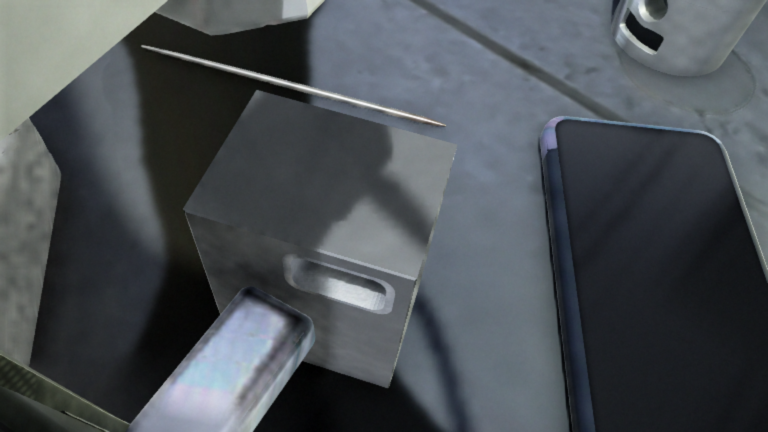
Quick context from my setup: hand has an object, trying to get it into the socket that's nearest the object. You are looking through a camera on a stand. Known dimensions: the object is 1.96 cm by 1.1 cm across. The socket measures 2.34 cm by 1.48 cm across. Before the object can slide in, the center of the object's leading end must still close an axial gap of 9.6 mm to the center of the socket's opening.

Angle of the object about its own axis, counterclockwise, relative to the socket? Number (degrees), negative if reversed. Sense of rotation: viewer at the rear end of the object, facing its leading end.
3
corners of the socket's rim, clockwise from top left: (289, 255), (387, 284), (382, 313), (292, 285)
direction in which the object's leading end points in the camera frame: [0.50, -0.70, 0.51]
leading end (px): (284, 308)
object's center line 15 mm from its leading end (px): (243, 362)

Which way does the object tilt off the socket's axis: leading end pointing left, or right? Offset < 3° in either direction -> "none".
right

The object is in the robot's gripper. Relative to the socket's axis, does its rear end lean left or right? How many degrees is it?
13° left
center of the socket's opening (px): (337, 285)
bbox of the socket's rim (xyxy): [289, 255, 387, 313]
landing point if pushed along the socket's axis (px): (299, 273)
